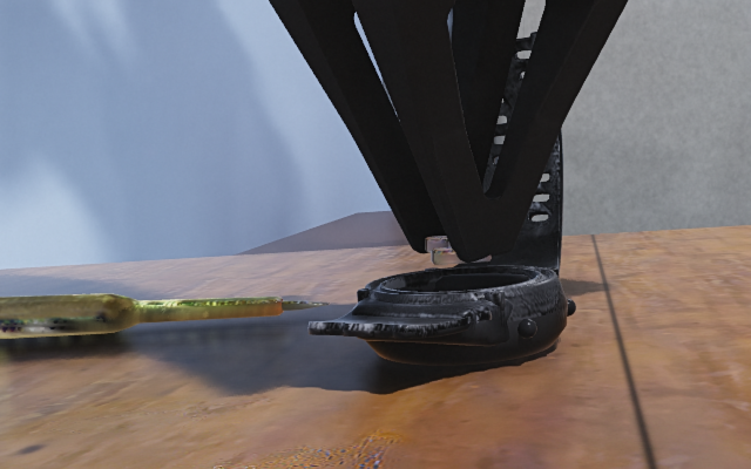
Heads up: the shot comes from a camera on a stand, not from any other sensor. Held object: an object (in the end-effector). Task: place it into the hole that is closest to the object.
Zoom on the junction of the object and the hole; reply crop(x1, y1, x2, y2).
crop(270, 149, 590, 469)
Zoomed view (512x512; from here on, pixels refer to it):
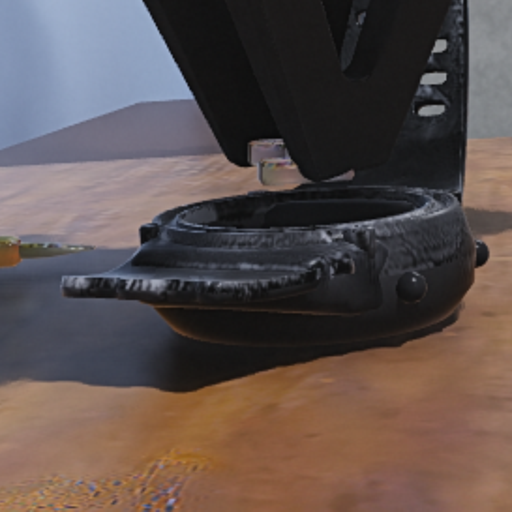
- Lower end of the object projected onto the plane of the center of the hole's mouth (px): (297,207)
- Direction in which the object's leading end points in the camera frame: [0.01, 0.97, 0.24]
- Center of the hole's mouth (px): (303,208)
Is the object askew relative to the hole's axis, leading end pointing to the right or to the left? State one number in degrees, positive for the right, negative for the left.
-4.5
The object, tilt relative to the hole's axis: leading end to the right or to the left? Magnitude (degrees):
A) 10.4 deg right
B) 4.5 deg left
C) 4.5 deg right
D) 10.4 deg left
B
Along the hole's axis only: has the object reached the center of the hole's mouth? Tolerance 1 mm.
No
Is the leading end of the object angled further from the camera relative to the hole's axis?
Yes
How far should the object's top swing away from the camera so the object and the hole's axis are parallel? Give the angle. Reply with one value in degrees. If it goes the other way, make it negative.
8.5
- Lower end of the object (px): (295,171)
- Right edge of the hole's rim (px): (427,199)
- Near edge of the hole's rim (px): (305,227)
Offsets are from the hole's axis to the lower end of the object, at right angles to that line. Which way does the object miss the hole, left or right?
left
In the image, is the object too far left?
Yes
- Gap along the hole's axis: 5.3 mm
